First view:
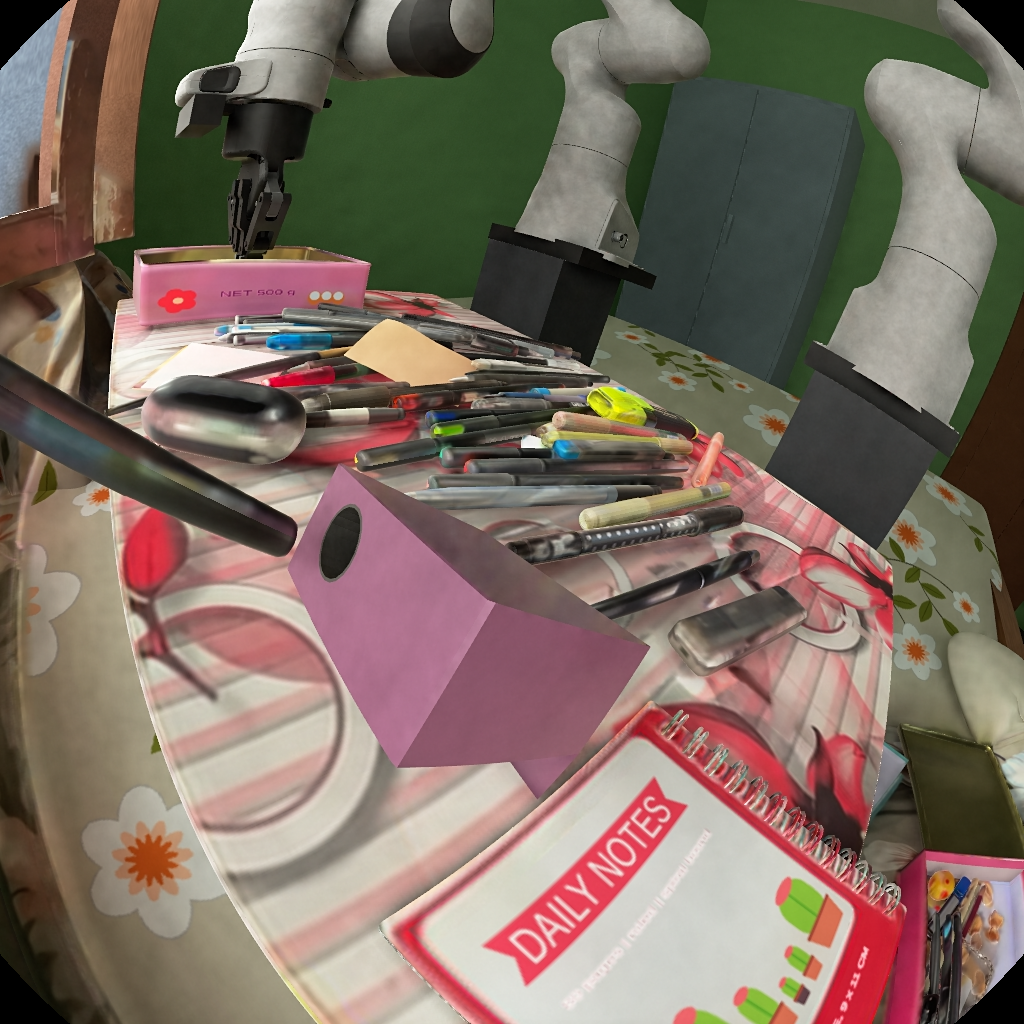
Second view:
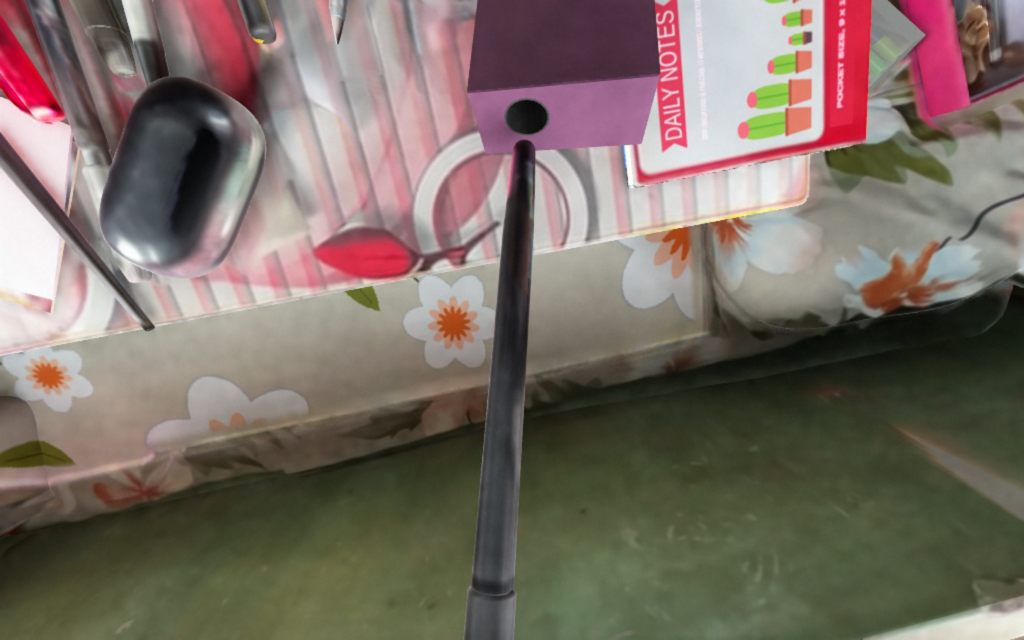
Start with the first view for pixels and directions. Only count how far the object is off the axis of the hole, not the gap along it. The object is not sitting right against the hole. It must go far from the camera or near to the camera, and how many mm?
Near to the camera, by 1.6 mm.
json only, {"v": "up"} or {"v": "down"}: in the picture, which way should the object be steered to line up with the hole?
{"v": "up"}
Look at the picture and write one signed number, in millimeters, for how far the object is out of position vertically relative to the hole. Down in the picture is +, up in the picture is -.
+2.6 mm
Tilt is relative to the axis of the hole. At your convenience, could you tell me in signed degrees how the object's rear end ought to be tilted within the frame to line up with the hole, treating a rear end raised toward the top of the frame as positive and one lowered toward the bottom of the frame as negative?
-3°
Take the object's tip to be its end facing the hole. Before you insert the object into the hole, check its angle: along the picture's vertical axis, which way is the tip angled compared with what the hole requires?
Down
